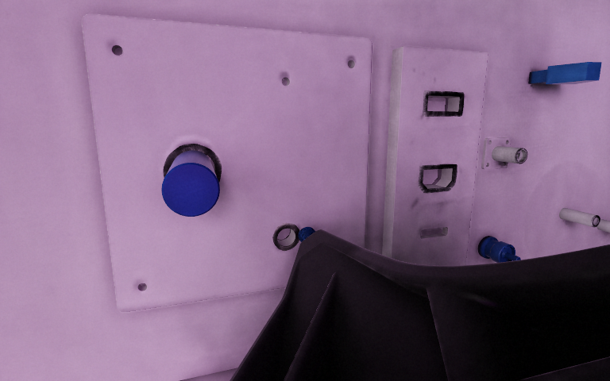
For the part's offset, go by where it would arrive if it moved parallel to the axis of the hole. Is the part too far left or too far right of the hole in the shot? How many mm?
Right, 9 mm
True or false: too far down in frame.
False
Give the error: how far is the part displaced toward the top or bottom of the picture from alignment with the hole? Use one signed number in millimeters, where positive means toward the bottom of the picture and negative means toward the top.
-1 mm
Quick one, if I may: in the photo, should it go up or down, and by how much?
Down, 1 mm
